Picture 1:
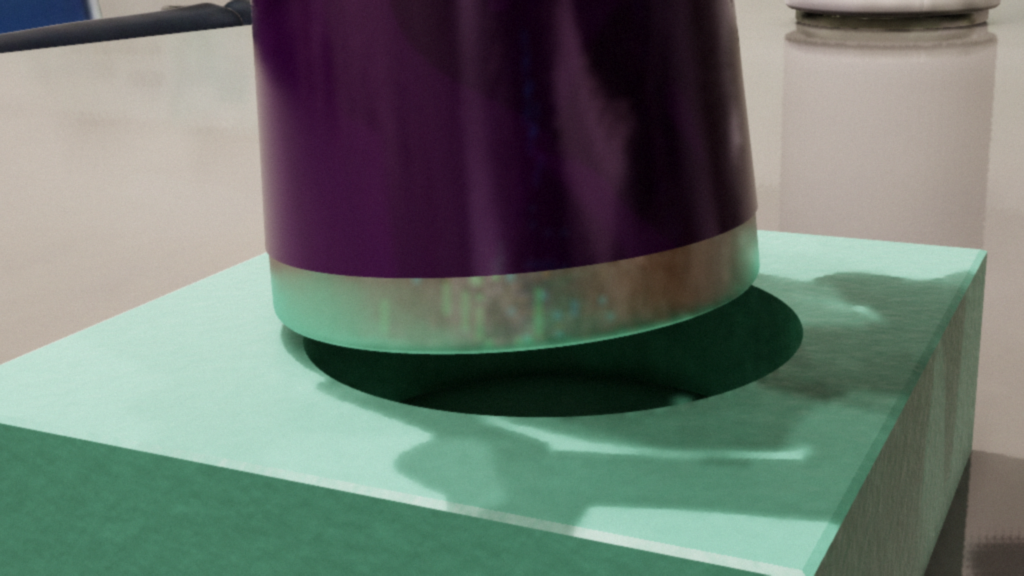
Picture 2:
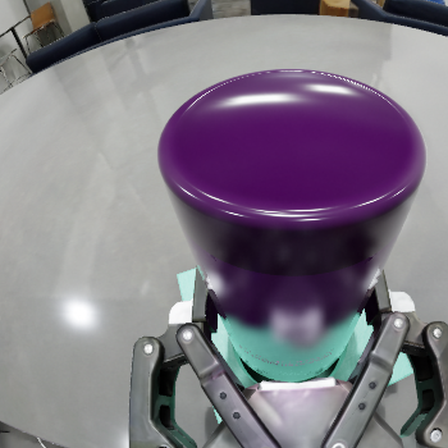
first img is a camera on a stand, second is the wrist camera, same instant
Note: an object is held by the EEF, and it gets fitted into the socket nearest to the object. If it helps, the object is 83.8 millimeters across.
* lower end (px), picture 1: [516, 286]
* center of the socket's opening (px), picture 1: [551, 323]
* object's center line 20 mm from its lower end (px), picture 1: [506, 173]
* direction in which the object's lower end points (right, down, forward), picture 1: [0.08, 0.97, 0.23]
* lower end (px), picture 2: [289, 323]
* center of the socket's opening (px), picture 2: [290, 335]
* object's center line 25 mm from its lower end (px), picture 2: [289, 310]
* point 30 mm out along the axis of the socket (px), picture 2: [290, 326]
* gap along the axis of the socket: 0.51 cm
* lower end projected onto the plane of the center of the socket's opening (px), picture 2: [289, 324]
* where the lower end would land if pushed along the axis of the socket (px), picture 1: [517, 314]
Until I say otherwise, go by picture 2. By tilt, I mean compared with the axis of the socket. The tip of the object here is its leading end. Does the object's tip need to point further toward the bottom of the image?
No
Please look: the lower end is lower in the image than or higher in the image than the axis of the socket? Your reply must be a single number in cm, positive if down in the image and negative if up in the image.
-0.79
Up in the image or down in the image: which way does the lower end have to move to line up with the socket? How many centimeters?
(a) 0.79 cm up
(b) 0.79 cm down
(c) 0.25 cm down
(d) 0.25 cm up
b
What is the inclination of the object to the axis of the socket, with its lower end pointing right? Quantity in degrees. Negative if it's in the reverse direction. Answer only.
0
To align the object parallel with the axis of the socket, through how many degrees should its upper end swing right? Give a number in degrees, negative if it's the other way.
0
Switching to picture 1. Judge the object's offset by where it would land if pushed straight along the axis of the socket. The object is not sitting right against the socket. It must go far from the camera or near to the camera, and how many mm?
Near to the camera, by 5.3 mm.
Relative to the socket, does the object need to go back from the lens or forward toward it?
Forward toward the lens, 5.3 mm.
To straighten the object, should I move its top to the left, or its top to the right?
Top to the right
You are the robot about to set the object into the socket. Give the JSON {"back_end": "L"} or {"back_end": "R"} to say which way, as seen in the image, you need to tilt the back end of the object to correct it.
{"back_end": "R"}
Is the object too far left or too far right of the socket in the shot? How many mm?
Left, 5.9 mm
